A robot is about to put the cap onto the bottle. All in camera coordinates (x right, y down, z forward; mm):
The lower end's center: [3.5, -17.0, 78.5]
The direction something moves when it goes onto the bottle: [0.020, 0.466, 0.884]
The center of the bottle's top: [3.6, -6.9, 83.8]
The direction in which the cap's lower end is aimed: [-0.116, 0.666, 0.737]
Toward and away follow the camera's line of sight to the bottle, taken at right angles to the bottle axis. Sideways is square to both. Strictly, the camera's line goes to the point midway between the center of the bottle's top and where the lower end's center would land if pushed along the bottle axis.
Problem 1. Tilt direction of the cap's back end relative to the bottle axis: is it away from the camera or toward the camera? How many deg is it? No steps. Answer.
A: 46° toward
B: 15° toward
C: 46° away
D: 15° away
D
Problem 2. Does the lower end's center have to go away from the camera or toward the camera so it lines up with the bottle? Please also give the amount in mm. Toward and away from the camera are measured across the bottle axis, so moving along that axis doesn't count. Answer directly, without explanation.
6.5 mm toward
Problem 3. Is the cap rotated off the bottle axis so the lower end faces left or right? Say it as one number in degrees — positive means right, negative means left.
-7
